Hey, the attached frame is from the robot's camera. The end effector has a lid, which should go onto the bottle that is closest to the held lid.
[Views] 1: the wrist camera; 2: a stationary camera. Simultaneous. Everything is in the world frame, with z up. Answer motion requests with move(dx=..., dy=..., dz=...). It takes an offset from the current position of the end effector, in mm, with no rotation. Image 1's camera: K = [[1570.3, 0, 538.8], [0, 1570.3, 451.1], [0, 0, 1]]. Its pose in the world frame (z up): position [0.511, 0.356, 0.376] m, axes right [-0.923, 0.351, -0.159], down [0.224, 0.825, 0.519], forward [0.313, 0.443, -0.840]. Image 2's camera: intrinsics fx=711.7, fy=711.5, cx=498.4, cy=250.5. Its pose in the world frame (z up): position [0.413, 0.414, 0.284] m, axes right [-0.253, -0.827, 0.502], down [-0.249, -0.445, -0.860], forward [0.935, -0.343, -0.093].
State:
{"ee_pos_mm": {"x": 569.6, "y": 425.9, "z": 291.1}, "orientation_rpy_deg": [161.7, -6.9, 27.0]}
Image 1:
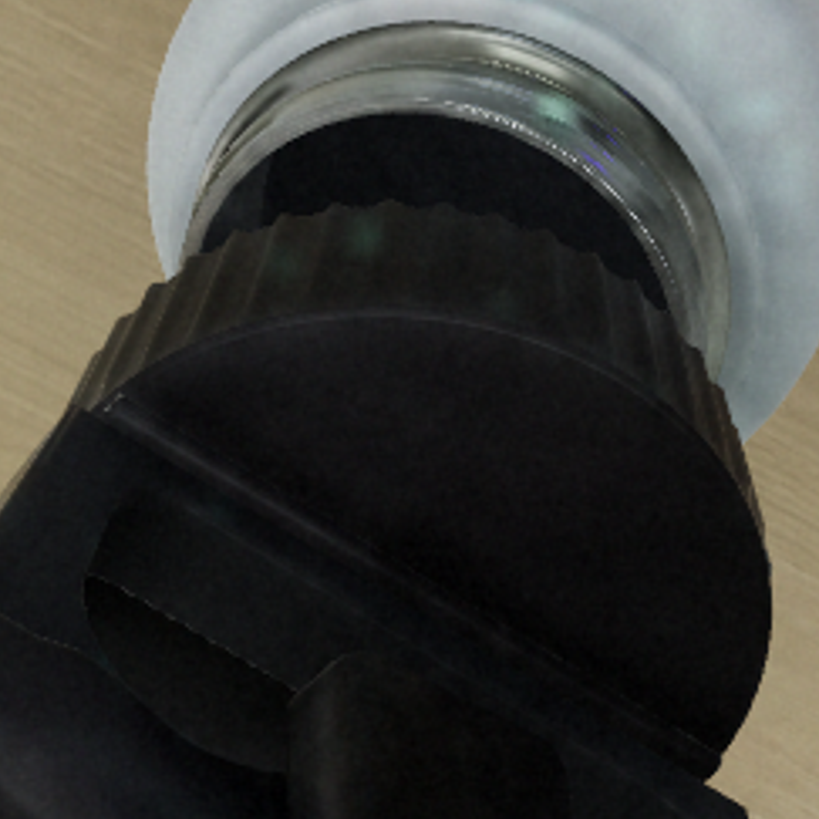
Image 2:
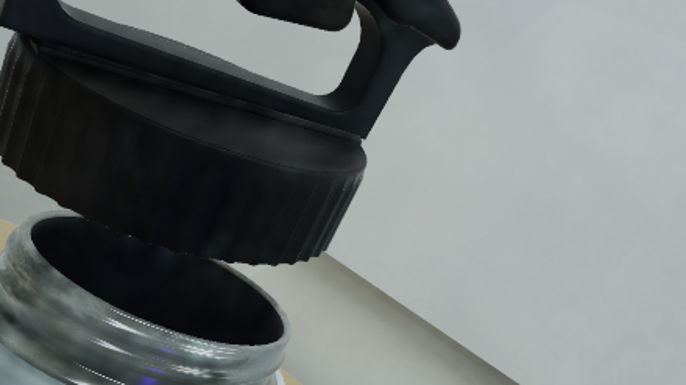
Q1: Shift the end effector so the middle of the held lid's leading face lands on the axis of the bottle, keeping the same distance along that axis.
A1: move(dx=-1.0, dy=-7.6, dz=0.0)

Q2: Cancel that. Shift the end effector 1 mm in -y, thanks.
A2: move(dx=0.0, dy=-1.0, dz=0.0)

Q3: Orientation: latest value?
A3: [161.7, -6.9, 27.0]
